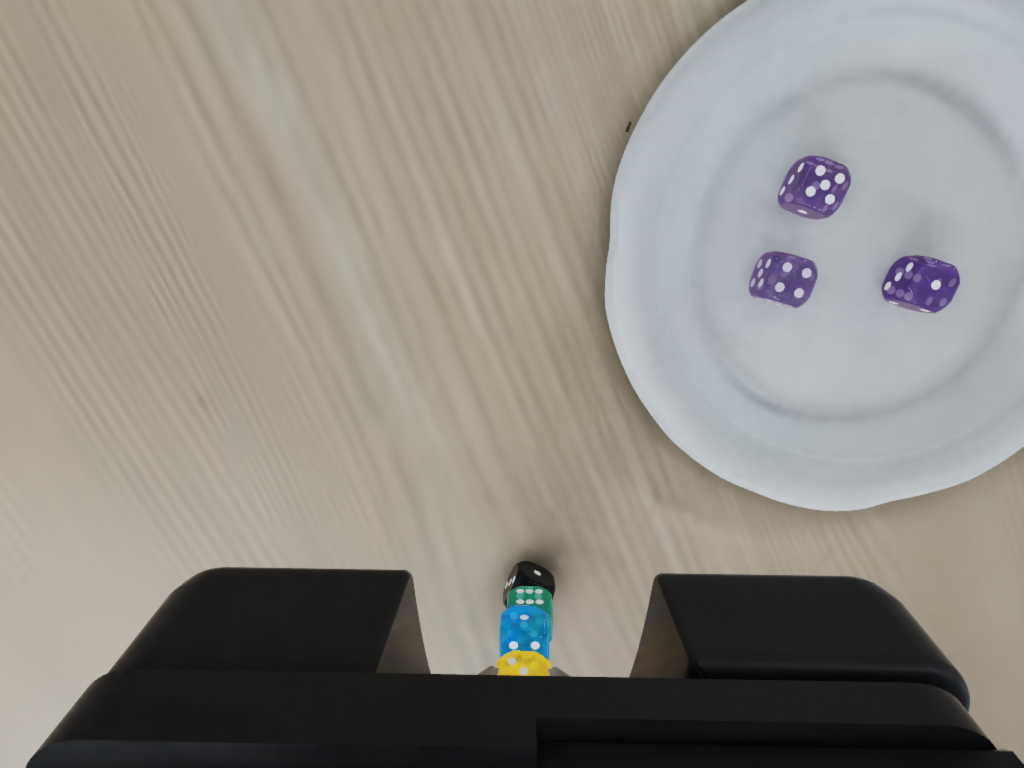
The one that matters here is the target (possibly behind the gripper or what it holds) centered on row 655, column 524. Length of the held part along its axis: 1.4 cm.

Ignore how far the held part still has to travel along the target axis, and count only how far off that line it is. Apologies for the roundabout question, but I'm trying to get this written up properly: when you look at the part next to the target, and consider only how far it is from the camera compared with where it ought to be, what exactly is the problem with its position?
It's too close to the camera
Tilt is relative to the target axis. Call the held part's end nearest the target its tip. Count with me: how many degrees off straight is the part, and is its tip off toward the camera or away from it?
12.8 degrees, toward the camera.
